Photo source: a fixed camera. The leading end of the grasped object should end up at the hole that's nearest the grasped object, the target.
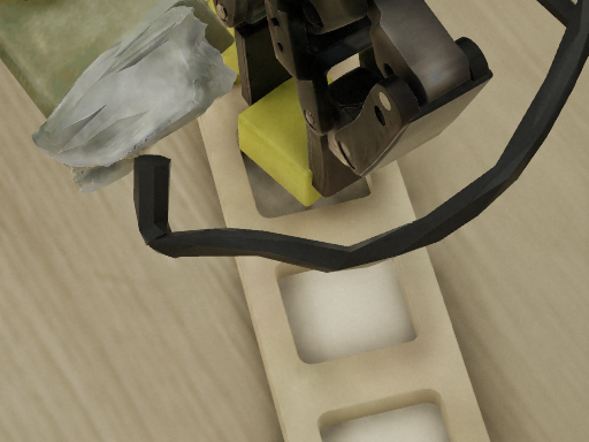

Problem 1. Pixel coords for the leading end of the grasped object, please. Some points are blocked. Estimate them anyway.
(309, 151)
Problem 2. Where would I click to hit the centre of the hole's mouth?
(304, 159)
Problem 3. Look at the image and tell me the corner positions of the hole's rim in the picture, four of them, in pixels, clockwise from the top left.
(233, 126), (346, 101), (377, 194), (260, 220)
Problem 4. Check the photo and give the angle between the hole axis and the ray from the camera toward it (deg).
34
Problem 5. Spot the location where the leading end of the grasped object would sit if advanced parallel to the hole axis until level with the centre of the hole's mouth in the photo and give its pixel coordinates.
(309, 157)
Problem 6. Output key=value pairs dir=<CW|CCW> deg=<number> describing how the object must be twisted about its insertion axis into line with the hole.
dir=CW deg=29
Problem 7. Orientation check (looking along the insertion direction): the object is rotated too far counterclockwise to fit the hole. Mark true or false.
True
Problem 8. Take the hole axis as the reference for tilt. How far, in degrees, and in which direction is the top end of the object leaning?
2° to the right
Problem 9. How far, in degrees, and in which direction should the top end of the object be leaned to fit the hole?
2° to the left
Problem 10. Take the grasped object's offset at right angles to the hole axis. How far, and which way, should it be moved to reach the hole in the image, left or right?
1.6 mm left
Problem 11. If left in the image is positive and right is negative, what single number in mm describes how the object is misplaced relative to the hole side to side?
-1.6 mm
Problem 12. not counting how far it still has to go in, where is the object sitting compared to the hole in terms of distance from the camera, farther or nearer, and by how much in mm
farther, 0.9 mm
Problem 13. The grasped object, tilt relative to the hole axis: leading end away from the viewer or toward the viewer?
Toward
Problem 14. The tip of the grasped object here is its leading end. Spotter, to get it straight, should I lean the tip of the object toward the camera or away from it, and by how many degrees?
Away from the camera, 3°
